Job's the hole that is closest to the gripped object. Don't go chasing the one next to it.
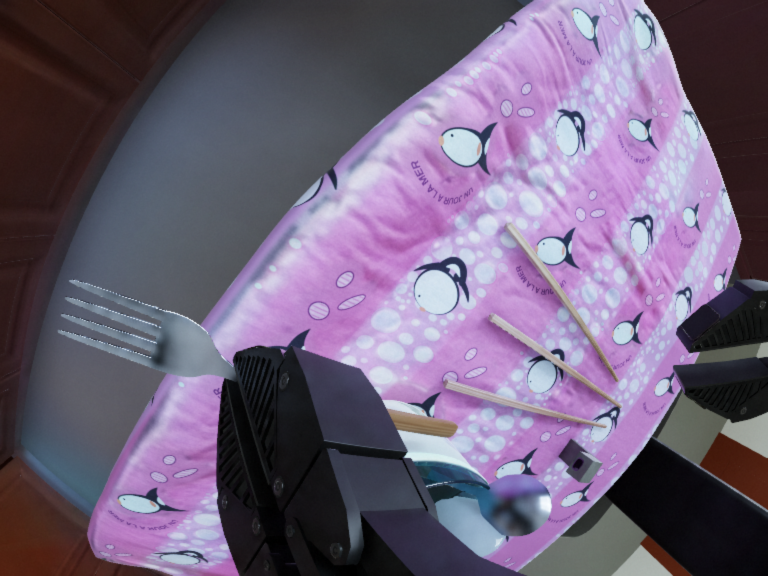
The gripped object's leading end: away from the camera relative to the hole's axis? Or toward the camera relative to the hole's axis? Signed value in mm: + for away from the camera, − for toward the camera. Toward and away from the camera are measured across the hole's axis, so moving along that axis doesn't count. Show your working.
Leading end at (453, 430), hole at (577, 464)
Gap along the axis ≈ 198.0 mm
Pushed straight in, it lands at (579, 464)
Its miss has a component of 1.8 px toward the camera
Scale that way ≈ 0.85 px/mm
Offset = 1.8 / 0.85 = 2.1 mm
So: -2.1
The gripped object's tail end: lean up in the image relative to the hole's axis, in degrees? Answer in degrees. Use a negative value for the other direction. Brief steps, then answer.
Leading end at (453, 430)
50 mm back along its center line: (393, 418)
If it were straight, that would be at (389, 408)
The difference has a component of 8.5 px down in the image
At about 1.91 px/mm, that's 8.5 / 1.91 = 4.5 mm
Its tail end leans asin(4.5 / 50) = 5° that way, so its leading end points up in the image
So: -5
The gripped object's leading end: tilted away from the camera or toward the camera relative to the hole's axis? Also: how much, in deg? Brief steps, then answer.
Leading end at (453, 430)
50 mm back along its center line: (393, 418)
If it were straight, that would be at (389, 408)
The difference has a component of 6.1 px toward the camera
At about 1.12 px/mm, that's 6.1 / 1.12 = 5.4 mm
Its tail end leans asin(5.4 / 50) = 6° that way, so its leading end points away from the camera
So: Away, 6°
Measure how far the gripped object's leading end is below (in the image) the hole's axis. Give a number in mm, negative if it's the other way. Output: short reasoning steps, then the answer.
Leading end at (453, 430), hole at (577, 464)
Gap along the axis ≈ 198.0 mm
Pushed straight in, it lands at (579, 464)
Its miss has a component of 0.5 px up in the image
Scale that way ≈ 0.98 px/mm
Offset = 0.5 / 0.98 = 0.5 mm
So: -0.5
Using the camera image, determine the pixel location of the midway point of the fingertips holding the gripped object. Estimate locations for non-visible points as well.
(259, 379)
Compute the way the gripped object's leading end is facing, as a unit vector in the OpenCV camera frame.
[0.75, 0.39, 0.54]
